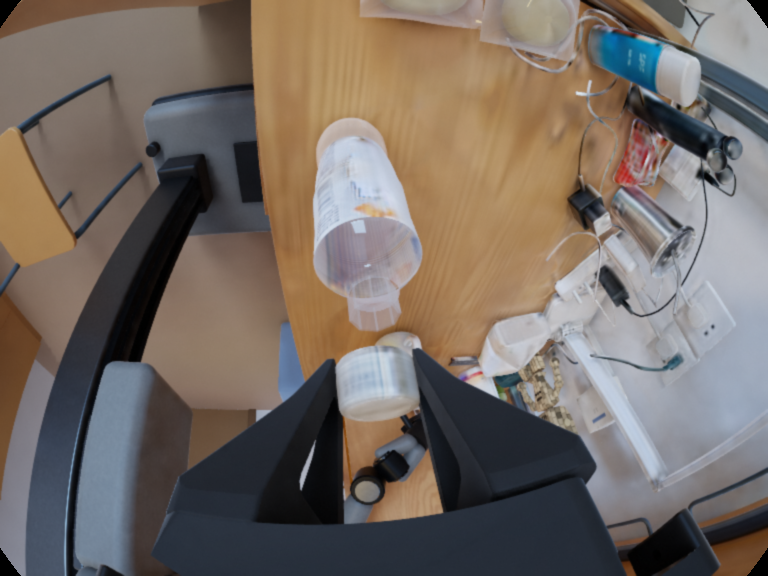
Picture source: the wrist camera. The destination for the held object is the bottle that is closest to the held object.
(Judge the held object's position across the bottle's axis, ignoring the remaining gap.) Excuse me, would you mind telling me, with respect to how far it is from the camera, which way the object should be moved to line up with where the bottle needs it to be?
Farther from the camera
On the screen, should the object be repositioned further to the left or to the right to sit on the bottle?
It should be repositioned further to the right.
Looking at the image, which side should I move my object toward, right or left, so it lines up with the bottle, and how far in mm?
Right, 3.6 mm
